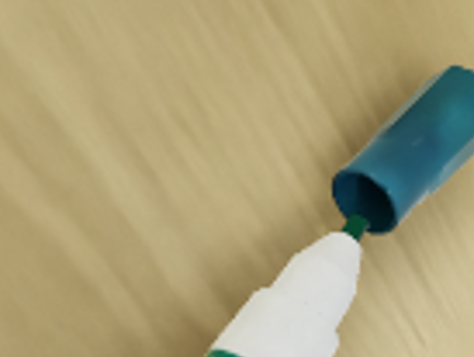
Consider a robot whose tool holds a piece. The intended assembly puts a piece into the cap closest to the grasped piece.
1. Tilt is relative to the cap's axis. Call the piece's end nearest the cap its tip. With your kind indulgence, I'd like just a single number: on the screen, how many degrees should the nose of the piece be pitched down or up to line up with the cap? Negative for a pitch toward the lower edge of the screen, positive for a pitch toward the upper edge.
-9.7°
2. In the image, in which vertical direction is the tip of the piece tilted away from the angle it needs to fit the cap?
Up
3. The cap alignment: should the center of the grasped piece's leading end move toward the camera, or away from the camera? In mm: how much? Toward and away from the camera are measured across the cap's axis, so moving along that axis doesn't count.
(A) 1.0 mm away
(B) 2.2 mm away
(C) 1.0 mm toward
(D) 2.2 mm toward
B
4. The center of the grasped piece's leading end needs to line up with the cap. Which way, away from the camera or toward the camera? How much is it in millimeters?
away, 2.2 mm
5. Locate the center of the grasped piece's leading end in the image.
[363, 217]
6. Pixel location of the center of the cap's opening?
[363, 203]
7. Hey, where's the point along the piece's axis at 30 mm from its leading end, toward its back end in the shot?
[276, 350]
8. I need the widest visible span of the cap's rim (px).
71 px
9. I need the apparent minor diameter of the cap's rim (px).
45 px
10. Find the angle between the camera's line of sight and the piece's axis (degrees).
53.4°
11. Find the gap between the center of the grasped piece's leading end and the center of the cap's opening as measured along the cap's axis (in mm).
3.6 mm
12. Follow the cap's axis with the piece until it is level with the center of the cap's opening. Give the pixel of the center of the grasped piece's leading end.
[375, 204]
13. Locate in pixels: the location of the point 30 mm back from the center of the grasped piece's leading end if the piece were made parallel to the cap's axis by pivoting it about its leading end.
[250, 330]
